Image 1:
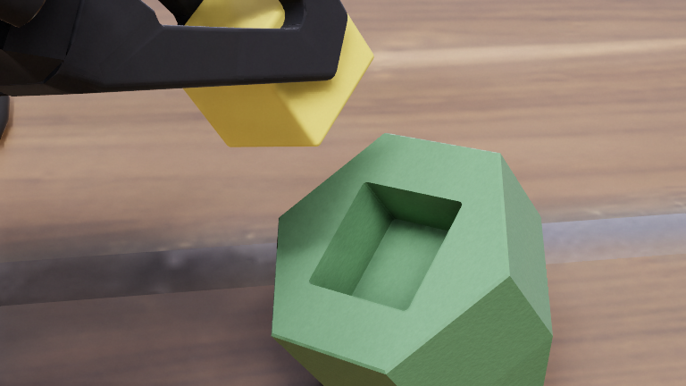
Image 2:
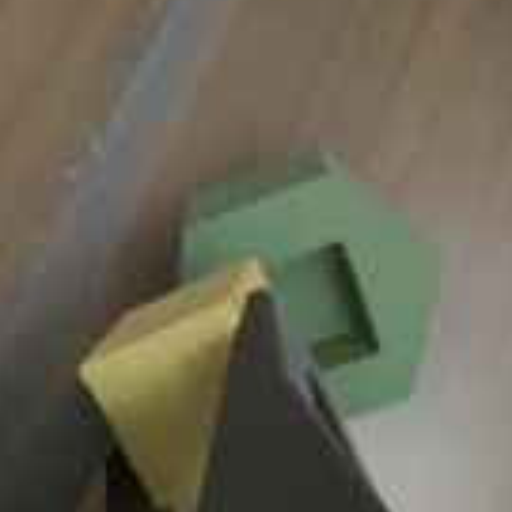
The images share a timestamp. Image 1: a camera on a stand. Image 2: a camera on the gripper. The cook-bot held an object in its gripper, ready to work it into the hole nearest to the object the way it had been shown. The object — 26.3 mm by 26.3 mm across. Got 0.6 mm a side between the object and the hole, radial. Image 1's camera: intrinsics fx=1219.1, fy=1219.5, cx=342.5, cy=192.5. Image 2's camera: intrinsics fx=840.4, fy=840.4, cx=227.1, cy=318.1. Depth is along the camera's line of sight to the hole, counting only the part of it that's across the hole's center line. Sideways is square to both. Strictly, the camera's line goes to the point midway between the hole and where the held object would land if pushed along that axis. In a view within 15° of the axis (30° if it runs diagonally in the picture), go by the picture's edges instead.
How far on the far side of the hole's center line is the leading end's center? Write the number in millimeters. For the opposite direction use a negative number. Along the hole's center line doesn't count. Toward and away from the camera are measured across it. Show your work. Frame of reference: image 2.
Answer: Image 2: leading end at (222, 349), hole at (301, 318)
Image 1: leading end at (301, 103), hole at (384, 243)
Let g be the gap along the axis, d the offset away from image 2's camera, and s the offset to the right in image 2
s ≈ -15.7 mm
In image 2 it looks 3.0 mm out along the axis: 0.4 g + 0.91 d + 0.1 s = 3.0
In image 1 it looks 33.7 mm out along the axis: 0.67 g - 0.14 d - 0.73 s = 33.7
Solving: g = 31.4 mm, d = -8.8 mm
=> -8.8
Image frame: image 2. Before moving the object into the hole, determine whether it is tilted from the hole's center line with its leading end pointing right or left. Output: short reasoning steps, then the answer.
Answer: Leading end at (222, 349)
20 mm back along its center line: (199, 394)
If it were straight, that would be at (219, 403)
The difference has a component of 19.3 px left
At about 6.42 px/mm, that's 19.3 / 6.42 = 3.0 mm
Its tail end leans asin(3.0 / 20) = 9° that way, so its leading end points right
=> right
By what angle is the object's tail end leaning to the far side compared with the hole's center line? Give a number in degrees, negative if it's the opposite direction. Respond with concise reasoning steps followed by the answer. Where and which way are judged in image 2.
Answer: Leading end at (222, 349)
20 mm back along its center line: (199, 394)
If it were straight, that would be at (219, 403)
The difference has a component of 9.3 px to the near side
At about 5.69 px/mm, that's 9.3 / 5.69 = 1.6 mm
Its tail end leans asin(1.6 / 20) = 5° that way, so its leading end points to the far side
=> -5
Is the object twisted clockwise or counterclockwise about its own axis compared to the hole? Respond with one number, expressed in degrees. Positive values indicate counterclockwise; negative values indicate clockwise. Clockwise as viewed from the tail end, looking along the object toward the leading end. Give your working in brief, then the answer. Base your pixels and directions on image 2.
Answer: Across its leading end, its midline runs from (187, 284) to (255, 411)
Matched to the hole, that would run from (194, 281) to (248, 413)
So it's rolled about 6° counterclockwise
=> +6
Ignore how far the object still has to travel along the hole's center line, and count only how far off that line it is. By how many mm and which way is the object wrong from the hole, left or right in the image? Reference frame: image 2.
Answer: 15.7 mm left
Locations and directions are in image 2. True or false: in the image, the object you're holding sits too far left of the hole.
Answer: True
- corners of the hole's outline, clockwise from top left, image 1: (364, 181), (463, 202), (406, 311), (307, 283)
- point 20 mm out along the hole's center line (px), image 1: (342, 192)
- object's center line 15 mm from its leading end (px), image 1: (265, 51)
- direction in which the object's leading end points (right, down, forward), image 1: [0.48, 0.66, 0.58]
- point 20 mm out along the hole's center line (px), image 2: (308, 359)
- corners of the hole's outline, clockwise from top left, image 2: (217, 284), (341, 239), (382, 351), (264, 392)
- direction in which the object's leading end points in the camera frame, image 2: [0.17, -0.32, 0.93]
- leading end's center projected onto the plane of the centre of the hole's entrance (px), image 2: (225, 286)
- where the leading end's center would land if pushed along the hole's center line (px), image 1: (367, 185)
